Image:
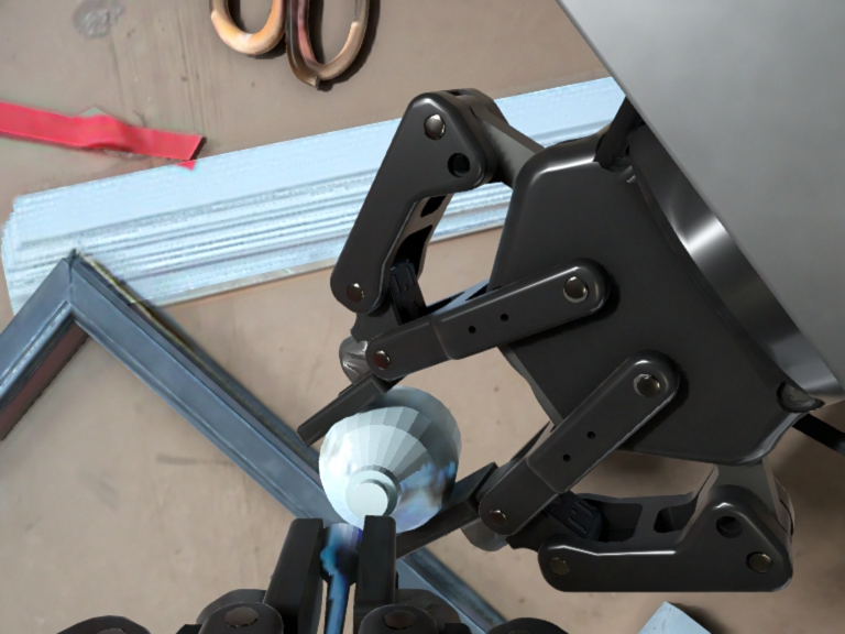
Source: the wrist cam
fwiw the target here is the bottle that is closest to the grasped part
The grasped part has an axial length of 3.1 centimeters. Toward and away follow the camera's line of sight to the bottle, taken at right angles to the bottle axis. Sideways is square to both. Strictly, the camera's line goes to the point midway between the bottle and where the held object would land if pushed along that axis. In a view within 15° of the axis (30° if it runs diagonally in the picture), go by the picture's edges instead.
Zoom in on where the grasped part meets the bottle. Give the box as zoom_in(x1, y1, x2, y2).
zoom_in(200, 404, 430, 634)
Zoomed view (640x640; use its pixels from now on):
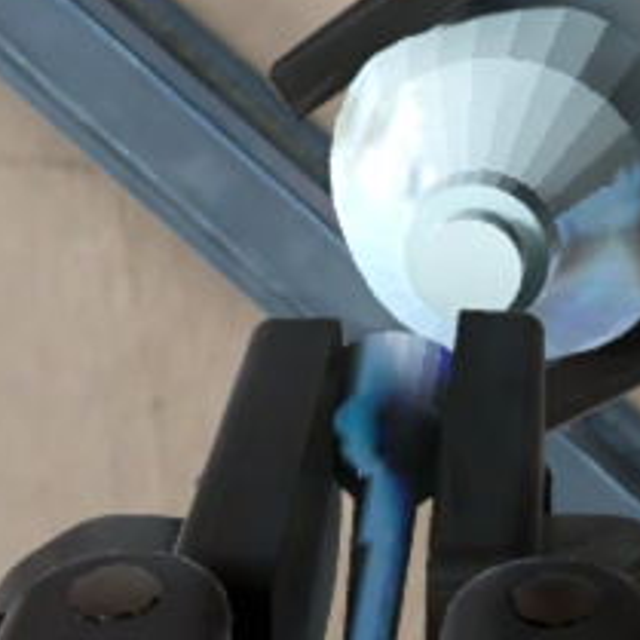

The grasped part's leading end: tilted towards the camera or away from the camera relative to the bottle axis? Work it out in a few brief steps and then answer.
Leading end at [398, 396]
20 mm back along its center line: [369, 603]
If it were straight, that would be at [350, 496]
The difference has a component of 99.6 px away from the camera
At about 14.11 px/mm, that's 99.6 / 14.11 = 7.1 mm
Its rear end leans asin(7.1 / 20) = 21° that way, so its leading end points towards the camera
=> towards

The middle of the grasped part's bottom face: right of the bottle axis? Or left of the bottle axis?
left

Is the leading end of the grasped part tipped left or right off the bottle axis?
left

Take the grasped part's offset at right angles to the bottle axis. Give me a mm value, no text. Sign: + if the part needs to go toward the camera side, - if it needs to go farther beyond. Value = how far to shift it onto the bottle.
6.7
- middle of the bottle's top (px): [469, 271]
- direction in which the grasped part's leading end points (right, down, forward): [0.00, -0.44, 0.90]
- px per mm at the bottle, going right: 11.7
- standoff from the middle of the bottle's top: 15.0 mm
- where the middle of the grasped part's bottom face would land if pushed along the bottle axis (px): [427, 336]
